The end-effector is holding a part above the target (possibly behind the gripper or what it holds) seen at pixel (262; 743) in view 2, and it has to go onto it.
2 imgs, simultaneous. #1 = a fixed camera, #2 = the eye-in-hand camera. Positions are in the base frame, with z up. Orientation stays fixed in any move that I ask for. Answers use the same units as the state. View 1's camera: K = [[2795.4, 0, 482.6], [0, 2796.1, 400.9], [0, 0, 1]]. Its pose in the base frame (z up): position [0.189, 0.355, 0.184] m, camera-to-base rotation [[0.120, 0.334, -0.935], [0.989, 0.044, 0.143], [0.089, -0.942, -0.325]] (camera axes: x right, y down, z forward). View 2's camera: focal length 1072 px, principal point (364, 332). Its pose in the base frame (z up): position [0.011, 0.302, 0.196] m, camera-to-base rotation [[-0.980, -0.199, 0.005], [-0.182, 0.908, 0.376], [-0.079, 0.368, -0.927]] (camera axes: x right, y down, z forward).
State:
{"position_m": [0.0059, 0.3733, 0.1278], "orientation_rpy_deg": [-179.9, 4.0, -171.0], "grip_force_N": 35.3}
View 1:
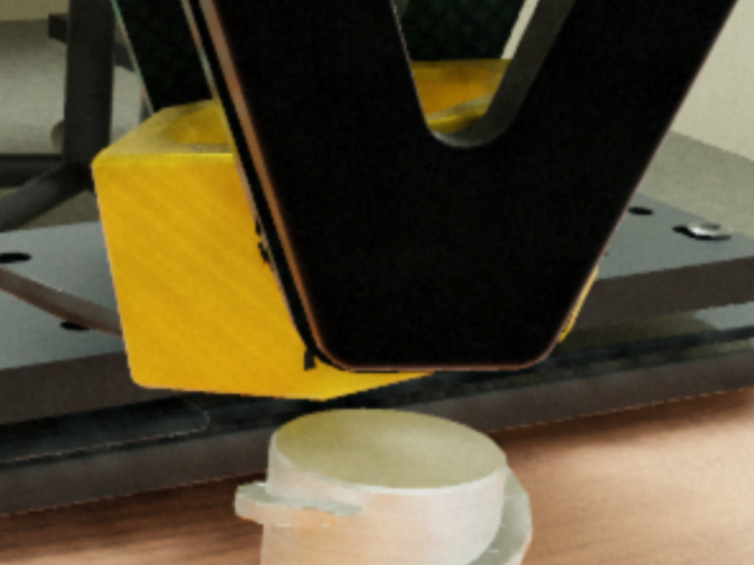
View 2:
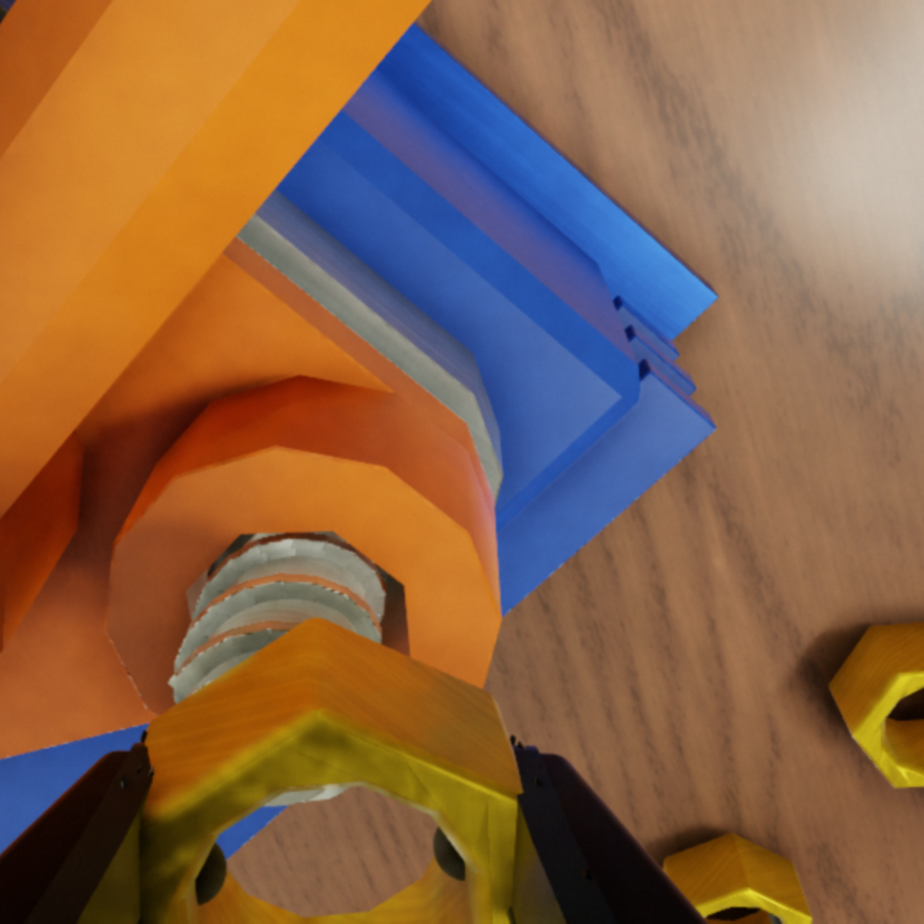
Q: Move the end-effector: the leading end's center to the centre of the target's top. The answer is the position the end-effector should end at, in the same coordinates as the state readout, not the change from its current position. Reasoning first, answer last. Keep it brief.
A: Now at [0.0059, 0.3733, 0.1278]
Move by [0.0067, 0.0010, -0.0058]
x: 0.0059 + 0.0067 = 0.0126
y: 0.3733 + 0.0010 = 0.3743
z: 0.1278 - 0.0058 = 0.1220
=> [0.0126, 0.3743, 0.1220]
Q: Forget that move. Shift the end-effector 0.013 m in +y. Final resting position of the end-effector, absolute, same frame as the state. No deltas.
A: [0.0059, 0.3863, 0.1278]
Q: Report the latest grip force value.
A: 35.3 N
